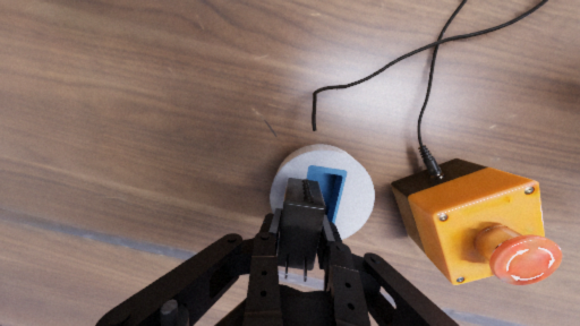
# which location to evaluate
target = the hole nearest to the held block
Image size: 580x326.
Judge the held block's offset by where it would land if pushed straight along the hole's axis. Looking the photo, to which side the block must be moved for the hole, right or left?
Right
